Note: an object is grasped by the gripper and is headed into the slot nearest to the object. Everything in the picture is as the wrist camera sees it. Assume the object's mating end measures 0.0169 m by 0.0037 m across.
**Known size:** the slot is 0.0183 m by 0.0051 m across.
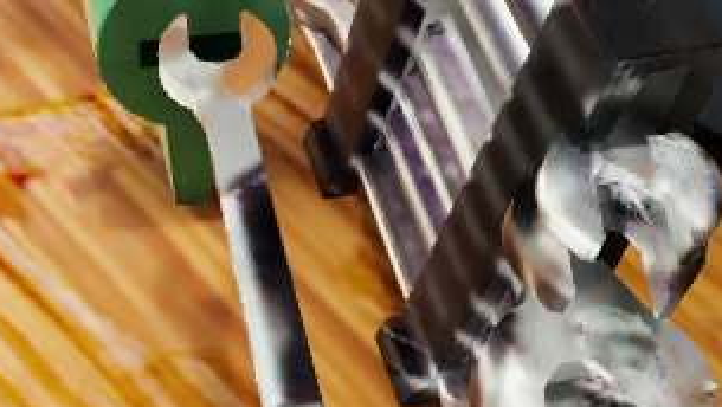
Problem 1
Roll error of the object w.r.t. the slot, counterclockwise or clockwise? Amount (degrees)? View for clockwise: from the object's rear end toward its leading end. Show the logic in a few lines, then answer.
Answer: Across its leading end, its midline runs from x=171, y=26 to x=250, y=17
Matched to the slot, that would run from x=170, y=24 to x=250, y=19
So it's rolled about 4° counterclockwise
Final answer: counterclockwise, 4°

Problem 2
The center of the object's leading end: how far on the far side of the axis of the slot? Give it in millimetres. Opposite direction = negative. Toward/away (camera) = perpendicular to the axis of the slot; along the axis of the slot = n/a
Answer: -10.6

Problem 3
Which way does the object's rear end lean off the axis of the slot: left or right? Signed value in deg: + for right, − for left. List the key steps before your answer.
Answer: Leading end at x=210, y=22
50 mm back along its center line: x=267, y=297
If it were straight, that would be at x=287, y=288
The difference has a component of 22.5 px left
At about 7.9 px/mm, that's 22.5 / 7.9 = 2.8 mm
Its rear end leans asin(2.8 / 50) = 3° that way, so its leading end points right
Final answer: -3
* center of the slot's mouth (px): x=195, y=49
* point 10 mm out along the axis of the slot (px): x=207, y=93
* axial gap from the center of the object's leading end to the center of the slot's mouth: 8.1 mm
